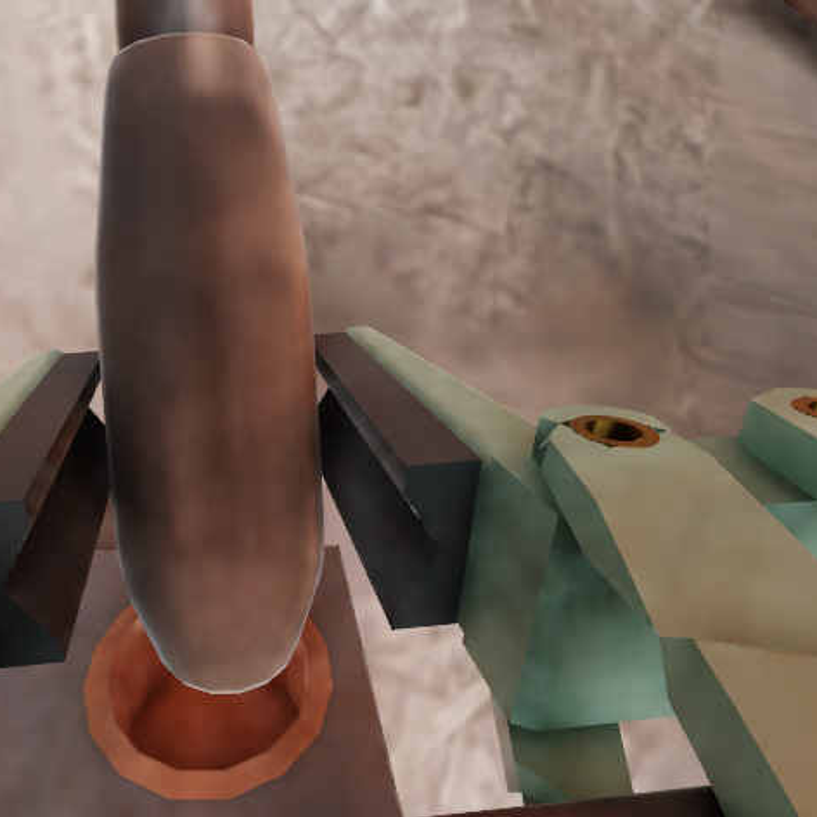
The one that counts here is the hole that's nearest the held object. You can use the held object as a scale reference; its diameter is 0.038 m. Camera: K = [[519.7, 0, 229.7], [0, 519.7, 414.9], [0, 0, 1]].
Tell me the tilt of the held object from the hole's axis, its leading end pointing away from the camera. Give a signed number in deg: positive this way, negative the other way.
-9
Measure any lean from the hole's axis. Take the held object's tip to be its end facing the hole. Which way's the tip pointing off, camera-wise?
Toward the camera.
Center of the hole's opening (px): x=208, y=664
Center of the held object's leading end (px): x=228, y=642
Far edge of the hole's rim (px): x=202, y=588
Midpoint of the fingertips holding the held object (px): x=209, y=395
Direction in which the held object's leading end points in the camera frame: [0.06, 0.94, 0.33]
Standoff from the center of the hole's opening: 6 mm
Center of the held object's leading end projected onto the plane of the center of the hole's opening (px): x=229, y=662
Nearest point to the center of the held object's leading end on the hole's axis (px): x=206, y=644
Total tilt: 9 degrees
